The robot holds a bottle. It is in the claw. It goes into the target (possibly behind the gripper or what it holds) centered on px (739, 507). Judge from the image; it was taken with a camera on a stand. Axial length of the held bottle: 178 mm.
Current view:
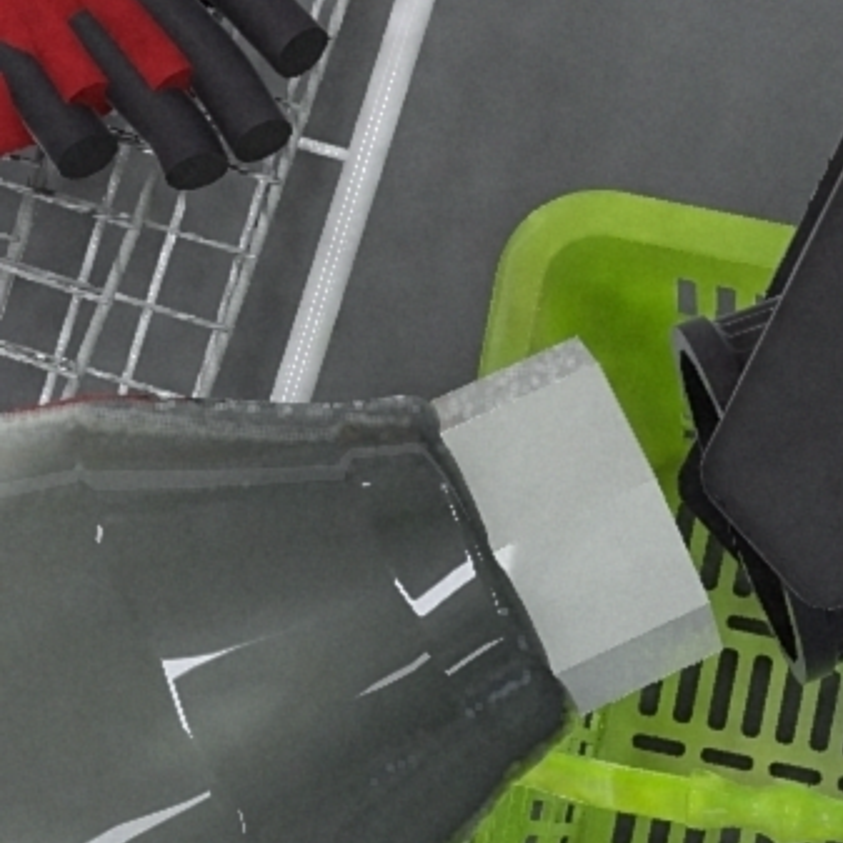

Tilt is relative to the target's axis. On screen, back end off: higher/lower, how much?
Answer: Lower, 4.1°

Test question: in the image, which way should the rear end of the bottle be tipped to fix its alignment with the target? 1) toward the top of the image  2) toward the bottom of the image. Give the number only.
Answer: 1

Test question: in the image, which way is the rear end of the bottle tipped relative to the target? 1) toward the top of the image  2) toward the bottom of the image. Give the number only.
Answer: 2

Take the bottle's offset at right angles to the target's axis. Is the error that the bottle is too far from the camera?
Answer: No

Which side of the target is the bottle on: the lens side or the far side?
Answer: the lens side

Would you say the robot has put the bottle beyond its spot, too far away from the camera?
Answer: No

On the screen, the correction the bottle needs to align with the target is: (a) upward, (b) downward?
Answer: (b) downward

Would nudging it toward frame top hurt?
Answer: Yes
